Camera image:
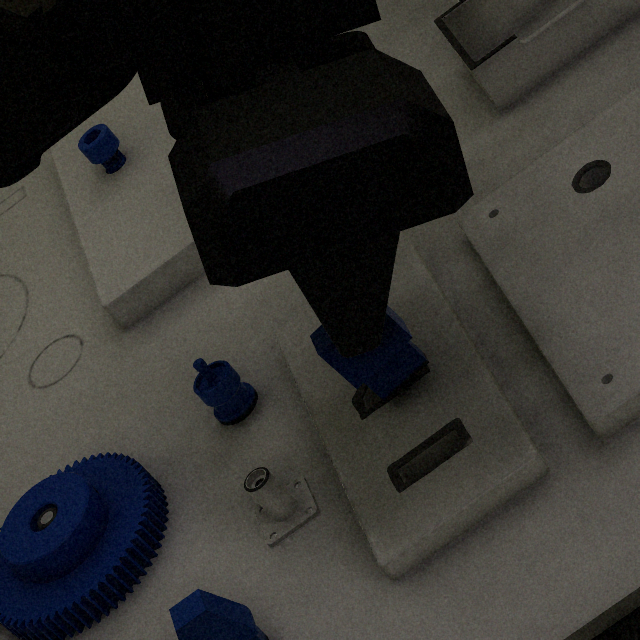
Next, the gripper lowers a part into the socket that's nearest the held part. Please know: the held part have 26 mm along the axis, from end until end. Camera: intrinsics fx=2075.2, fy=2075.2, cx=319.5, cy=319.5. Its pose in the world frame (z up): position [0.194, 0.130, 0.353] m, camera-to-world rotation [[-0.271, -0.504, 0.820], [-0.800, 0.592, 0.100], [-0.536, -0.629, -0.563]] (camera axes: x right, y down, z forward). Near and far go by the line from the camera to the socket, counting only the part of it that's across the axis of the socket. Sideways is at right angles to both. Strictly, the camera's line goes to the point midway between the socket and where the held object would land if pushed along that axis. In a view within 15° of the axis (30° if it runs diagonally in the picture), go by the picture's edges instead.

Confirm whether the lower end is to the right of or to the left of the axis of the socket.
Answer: right

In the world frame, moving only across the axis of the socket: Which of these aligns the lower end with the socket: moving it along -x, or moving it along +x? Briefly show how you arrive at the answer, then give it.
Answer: Move right ≈ -4.4 mm, along [0.11, -0.99, 0.00]
Move to the far side ≈ 7.0 mm, along [0.99, 0.11, 0.00]
x: -4.4 × 0.11 + 7.0 × 0.99 = 6.4 mm
So: +x

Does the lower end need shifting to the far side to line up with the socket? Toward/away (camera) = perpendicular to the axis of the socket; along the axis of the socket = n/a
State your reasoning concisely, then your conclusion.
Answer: Lower end at (404, 376), socket at (388, 381)
Gap along the axis ≈ 3.1 mm
Pushed straight in, it lands at (410, 383)
Its miss has a component of 15.1 px to the near side
Scale that way ≈ 2.14 px/mm
Offset = 15.1 / 2.14 = 7.1 mm
So: yes

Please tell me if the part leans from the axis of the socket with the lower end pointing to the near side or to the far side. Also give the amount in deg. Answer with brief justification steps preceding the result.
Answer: Lower end at (404, 376)
10 mm back along its center line: (380, 354)
If it were straight, that would be at (385, 353)
The difference has a component of 3.1 px to the far side
At about 2.13 px/mm, that's 3.1 / 2.13 = 1.5 mm
Its top leans asin(1.5 / 10) = 9° that way, so its lower end points to the near side
So: near side, 9°

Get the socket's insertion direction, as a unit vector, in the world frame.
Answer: [0.00, 0.00, -1.00]

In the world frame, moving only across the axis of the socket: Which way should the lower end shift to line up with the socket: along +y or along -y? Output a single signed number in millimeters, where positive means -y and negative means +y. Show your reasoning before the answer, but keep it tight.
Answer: Move right ≈ -4.4 mm, along [0.11, -0.99, 0.00]
Move to the far side ≈ 7.0 mm, along [0.99, 0.11, 0.00]
y: -4.4 × -0.99 + 7.0 × 0.11 = 5.1 mm
So: -5.1

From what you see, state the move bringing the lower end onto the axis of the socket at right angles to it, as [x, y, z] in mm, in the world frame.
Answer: [6.5, 5.1, 0.0]

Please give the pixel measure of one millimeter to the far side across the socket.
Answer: 2.1

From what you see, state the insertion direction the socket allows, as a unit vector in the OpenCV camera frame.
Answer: [0.54, 0.63, 0.56]

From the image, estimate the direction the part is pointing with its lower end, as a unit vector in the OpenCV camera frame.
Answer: [0.67, 0.60, 0.43]

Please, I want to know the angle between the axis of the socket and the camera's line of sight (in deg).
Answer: 53°
